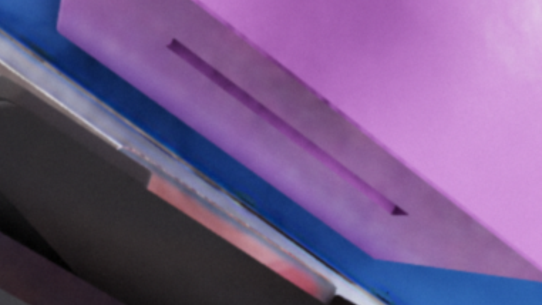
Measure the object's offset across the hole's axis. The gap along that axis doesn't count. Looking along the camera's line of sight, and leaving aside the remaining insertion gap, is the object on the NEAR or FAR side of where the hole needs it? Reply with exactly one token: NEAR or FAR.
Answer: FAR
